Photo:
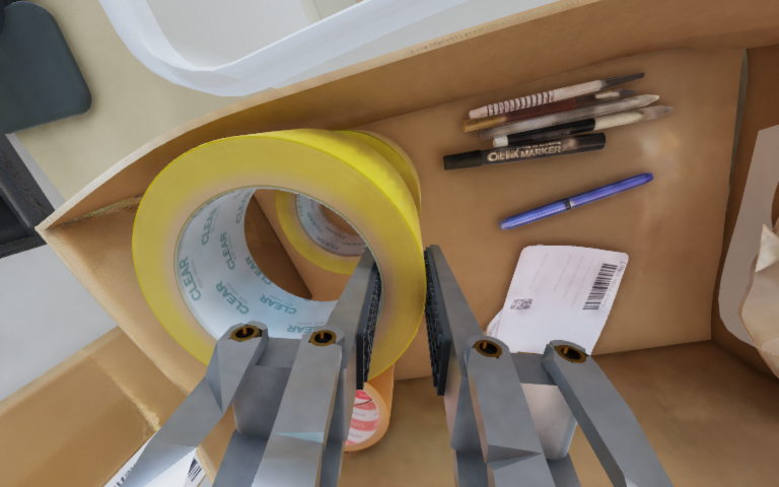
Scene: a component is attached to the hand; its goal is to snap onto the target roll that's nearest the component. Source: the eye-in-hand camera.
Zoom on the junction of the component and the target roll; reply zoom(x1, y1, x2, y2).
zoom(200, 80, 500, 380)
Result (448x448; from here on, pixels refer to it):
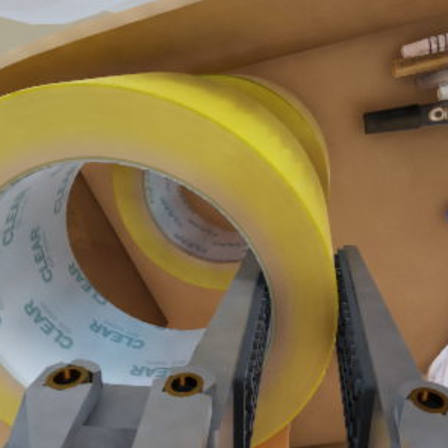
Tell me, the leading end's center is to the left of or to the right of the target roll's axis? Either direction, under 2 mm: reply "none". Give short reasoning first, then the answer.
Leading end at [178, 232], target roll at [218, 191]
Gap along the axis ≈ 72.8 mm
Pushed straight on, it lands at [219, 189]
Its miss has a component of 1.0 px right
Scale that way ≈ 1.78 px/mm
Offset = 1.0 / 1.78 = 0.6 mm
Answer: none
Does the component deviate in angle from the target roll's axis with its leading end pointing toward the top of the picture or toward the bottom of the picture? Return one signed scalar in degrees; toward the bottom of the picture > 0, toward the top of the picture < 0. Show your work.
Leading end at [178, 232]
50 mm back along its center line: [133, 294]
If it were straight, that would be at [124, 287]
The difference has a component of 7.4 px toward the bottom of the picture
At about 3.09 px/mm, that's 7.4 / 3.09 = 2.4 mm
Its tail end leans asin(2.4 / 50) = 3° that way, so its leading end points toward the top of the picture
Answer: -3
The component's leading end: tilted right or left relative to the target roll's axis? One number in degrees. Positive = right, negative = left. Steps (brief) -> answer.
Leading end at [178, 232]
50 mm back along its center line: [133, 294]
If it were straight, that would be at [124, 287]
The difference has a component of 7.4 px right
At about 3.28 px/mm, that's 7.4 / 3.28 = 2.3 mm
Its tail end leans asin(2.3 / 50) = 3° that way, so its leading end points left
Answer: -3
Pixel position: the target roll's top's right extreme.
[330, 194]
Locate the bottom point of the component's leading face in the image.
[190, 355]
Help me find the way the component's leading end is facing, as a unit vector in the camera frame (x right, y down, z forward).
[0.05, -0.39, 0.92]
